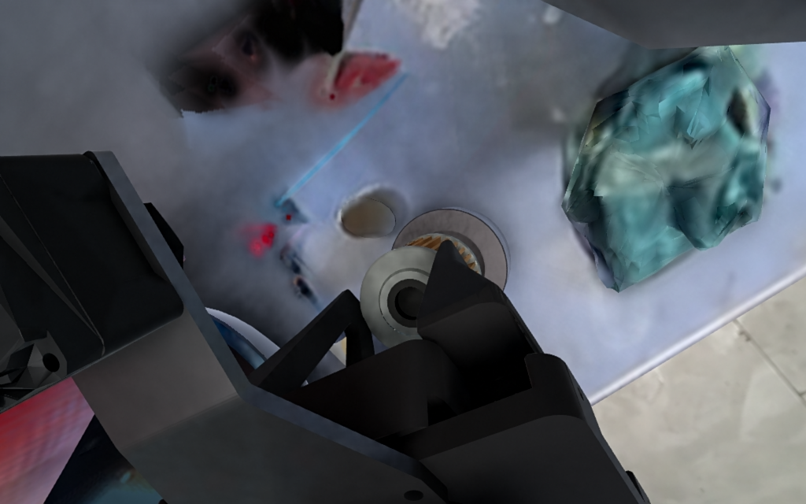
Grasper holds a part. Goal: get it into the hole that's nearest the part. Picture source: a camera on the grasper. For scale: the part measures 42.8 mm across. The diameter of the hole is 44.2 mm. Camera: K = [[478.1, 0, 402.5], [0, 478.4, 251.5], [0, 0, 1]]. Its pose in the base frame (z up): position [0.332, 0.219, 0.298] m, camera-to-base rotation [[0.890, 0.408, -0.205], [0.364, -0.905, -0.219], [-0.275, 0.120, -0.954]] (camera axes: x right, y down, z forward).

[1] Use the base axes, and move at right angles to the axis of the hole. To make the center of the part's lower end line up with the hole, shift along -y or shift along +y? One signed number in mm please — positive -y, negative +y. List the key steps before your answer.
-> Move right ≈ -4.0 mm, along [0.93, 0.38, 0.00]
Move down in the image ≈ 3.0 mm, along [0.38, -0.93, 0.00]
y: -4.0 × 0.38 + 3.0 × -0.93 = -4.3 mm
Answer: 4.3
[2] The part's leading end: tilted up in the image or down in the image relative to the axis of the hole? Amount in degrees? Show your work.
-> Leading end at (436, 277)
30 mm back along its center line: (422, 292)
If it were straight, that would be at (421, 290)
The difference has a component of 1.7 px down in the image
At about 2.34 px/mm, that's 1.7 / 2.34 = 0.7 mm
Its tail end leans asin(0.7 / 30) = 1° that way, so its leading end points up in the image
Answer: up, 1°
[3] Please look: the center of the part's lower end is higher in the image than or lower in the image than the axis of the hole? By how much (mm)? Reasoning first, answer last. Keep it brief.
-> Leading end at (436, 277), hole at (446, 269)
Gap along the axis ≈ 45.3 mm
Pushed straight in, it lands at (453, 264)
Its miss has a component of 5.1 px up in the image
Scale that way ≈ 1.73 px/mm
Offset = 5.1 / 1.73 = 2.9 mm
Answer: higher, 2.9 mm
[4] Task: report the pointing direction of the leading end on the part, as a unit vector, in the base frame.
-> [-0.02, 0.02, -1.00]
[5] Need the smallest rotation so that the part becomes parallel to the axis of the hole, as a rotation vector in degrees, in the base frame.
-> [-1, -1, 0]
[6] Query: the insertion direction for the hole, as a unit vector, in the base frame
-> [0.00, 0.00, -1.00]
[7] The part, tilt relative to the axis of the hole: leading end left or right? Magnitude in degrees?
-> left, 1°
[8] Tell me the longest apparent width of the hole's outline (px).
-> 78 px
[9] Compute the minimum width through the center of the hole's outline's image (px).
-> 75 px
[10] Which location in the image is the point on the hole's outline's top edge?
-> (446, 230)
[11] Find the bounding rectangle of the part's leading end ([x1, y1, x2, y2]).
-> [393, 233, 481, 321]
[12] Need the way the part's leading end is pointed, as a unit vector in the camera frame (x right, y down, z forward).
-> [0.26, -0.14, 0.95]
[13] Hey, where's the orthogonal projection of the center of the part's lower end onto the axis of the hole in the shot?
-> (428, 283)
